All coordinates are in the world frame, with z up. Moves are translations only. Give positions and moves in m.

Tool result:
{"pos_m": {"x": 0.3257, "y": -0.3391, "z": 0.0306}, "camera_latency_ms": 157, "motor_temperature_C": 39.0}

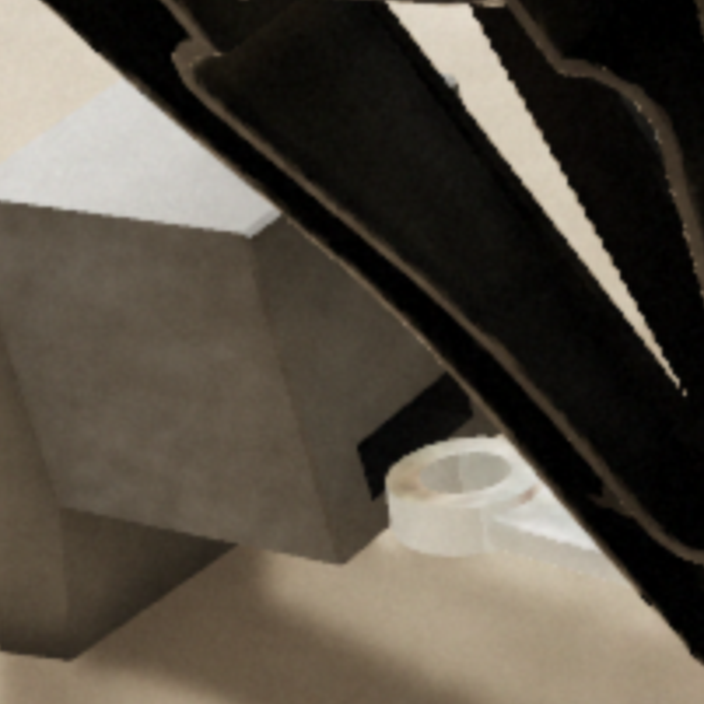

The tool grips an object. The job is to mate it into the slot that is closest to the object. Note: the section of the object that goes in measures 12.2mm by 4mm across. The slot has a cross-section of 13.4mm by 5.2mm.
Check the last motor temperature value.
39.0 C
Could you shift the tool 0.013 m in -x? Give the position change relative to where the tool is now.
{"x": -0.0130, "y": 0.0000, "z": 0.0000}
